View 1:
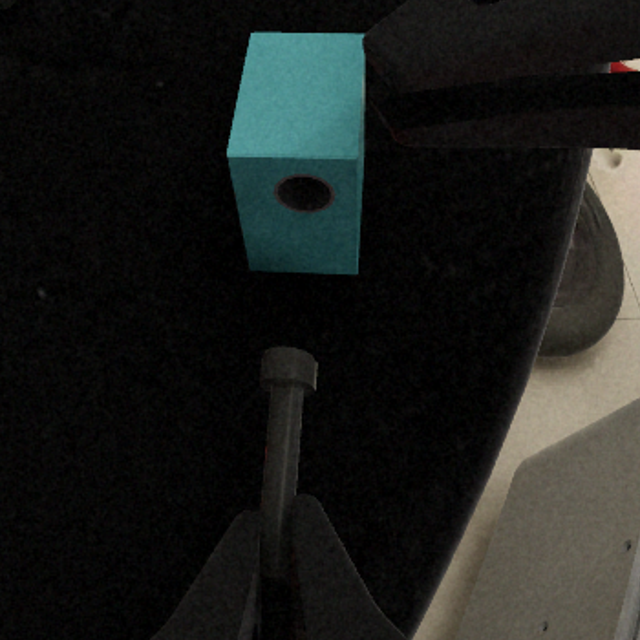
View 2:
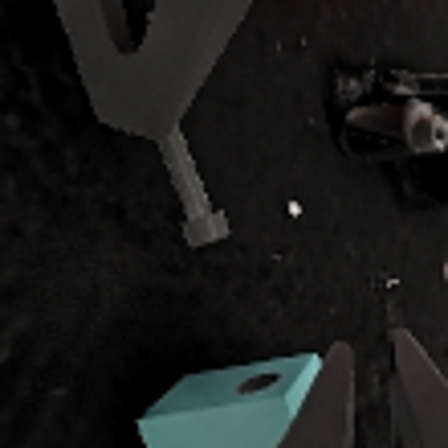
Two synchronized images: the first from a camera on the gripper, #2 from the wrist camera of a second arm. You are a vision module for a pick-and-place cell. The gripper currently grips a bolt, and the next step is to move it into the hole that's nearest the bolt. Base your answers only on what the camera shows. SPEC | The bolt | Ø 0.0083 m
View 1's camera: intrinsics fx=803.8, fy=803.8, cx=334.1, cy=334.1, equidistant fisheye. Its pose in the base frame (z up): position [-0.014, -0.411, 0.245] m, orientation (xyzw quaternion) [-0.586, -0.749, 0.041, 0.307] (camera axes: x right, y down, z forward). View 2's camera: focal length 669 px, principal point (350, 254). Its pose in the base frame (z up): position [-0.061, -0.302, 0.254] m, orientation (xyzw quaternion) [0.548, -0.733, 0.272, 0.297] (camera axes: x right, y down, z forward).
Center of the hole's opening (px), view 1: (304, 194)
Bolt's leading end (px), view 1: (290, 355)
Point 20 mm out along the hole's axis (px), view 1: (293, 295)
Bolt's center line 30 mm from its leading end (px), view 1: (271, 557)
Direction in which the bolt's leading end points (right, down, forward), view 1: [0.07, -0.91, 0.41]
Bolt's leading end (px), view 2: (211, 242)
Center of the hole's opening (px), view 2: (258, 382)
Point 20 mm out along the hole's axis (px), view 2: (229, 291)
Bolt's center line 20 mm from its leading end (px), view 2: (172, 144)
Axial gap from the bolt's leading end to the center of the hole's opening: 30 mm
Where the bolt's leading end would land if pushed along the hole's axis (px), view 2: (257, 383)
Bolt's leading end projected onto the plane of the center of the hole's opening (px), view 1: (306, 194)
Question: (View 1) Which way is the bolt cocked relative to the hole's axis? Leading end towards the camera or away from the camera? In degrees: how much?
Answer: Towards, 4.9°
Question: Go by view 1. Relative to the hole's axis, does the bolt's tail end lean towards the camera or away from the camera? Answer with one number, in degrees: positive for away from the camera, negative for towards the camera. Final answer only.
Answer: 4.9
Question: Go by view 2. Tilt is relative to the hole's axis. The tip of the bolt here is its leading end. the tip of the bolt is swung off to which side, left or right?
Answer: right
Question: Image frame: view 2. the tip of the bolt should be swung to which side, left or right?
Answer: left
